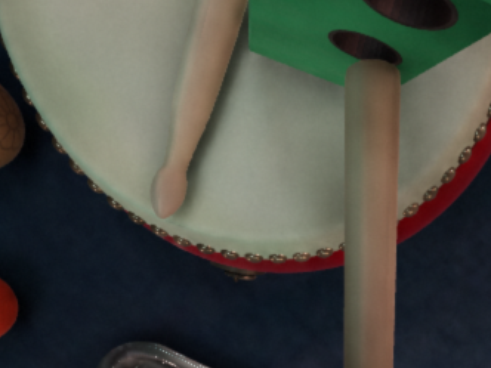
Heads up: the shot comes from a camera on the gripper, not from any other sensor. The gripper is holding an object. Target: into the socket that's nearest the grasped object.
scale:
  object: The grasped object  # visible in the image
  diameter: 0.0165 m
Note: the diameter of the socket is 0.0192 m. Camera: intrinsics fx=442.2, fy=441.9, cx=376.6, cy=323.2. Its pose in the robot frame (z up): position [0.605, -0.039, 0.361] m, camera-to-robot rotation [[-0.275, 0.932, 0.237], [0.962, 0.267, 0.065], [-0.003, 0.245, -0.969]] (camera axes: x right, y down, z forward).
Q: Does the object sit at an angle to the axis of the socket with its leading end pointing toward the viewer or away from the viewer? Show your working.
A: If it were straight, the object would be seen about 75° from end-on
It's seen about 72° from end-on
Its rear end leans 75 - 72 = 3° toward the viewer, so its leading end points away from the viewer
=> Away
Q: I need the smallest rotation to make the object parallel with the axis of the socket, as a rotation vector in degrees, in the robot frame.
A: [0, 2, -15]
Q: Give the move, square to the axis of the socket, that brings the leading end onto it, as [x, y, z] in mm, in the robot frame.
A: [0.0, -2.9, 3.5]
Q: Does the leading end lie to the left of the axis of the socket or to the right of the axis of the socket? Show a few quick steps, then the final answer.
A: Leading end at (373, 65), socket at (365, 49)
Gap along the axis ≈ 2.4 mm
Pushed straight in, it lands at (375, 56)
Its miss has a component of 11.4 px to the right
Scale that way ≈ 3.54 px/mm
Offset = 11.4 / 3.54 = 3.2 mm
=> Right
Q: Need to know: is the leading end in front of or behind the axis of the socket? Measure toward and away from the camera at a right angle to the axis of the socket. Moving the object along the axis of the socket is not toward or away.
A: Behind
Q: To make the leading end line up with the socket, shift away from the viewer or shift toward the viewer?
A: Toward
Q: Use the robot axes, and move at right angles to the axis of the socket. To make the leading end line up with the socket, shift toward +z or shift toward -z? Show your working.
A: Move to the right ≈ -3.2 mm, along [0.00, 0.99, -0.10]
Move away from the viewer ≈ -3.1 mm, along [0.00, -0.10, -0.99]
z: -3.2 × -0.1 + -3.1 × -0.99 = 3.4 mm
=> +z
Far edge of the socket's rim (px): (363, 59)
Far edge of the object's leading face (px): (370, 73)
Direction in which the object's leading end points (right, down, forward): [0.02, -0.98, -0.21]
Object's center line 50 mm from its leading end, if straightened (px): (330, 232)
